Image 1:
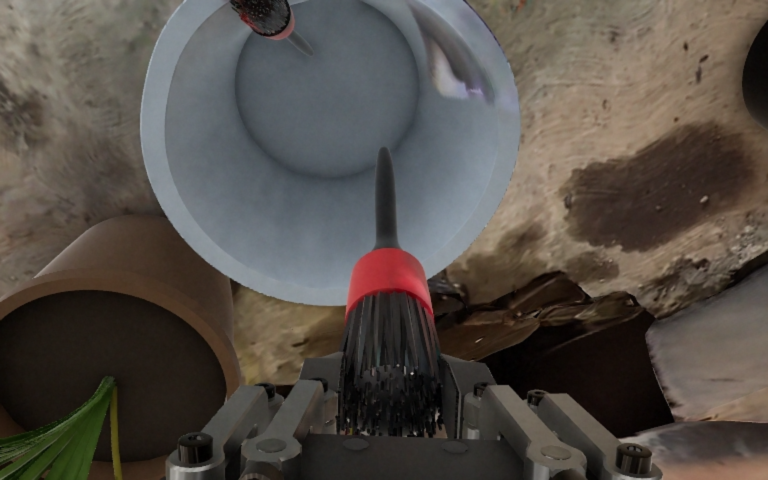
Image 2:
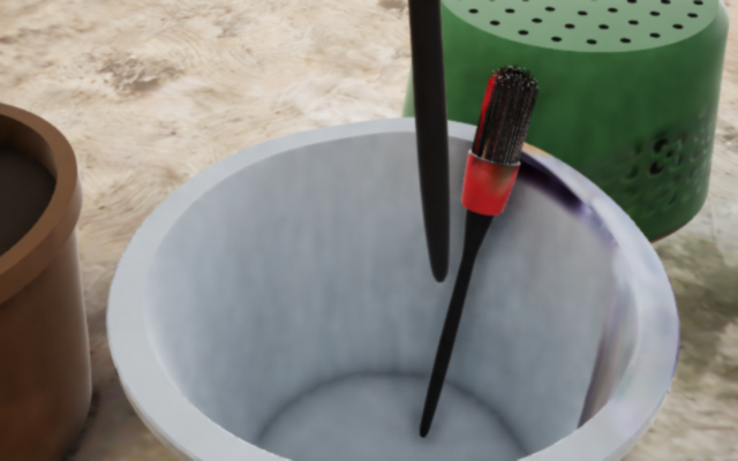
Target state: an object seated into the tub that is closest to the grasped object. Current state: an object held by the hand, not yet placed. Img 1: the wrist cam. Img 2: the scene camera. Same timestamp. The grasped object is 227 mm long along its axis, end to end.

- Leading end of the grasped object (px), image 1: (383, 149)
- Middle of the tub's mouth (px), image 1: (336, 144)
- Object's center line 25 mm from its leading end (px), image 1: (384, 166)
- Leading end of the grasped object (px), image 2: (440, 278)
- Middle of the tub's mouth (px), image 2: (395, 275)
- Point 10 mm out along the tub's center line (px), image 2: (395, 256)
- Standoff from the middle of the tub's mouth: 17.5 mm
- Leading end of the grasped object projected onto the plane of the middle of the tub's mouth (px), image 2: (438, 312)
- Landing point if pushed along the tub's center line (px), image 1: (380, 140)
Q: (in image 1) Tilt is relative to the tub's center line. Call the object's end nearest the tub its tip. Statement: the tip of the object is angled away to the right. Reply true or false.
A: true
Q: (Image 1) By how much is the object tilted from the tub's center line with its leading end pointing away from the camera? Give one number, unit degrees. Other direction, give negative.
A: -1
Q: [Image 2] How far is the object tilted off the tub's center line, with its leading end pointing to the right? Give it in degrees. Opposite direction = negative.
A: 5
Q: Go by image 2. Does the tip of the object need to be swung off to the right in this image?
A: No.
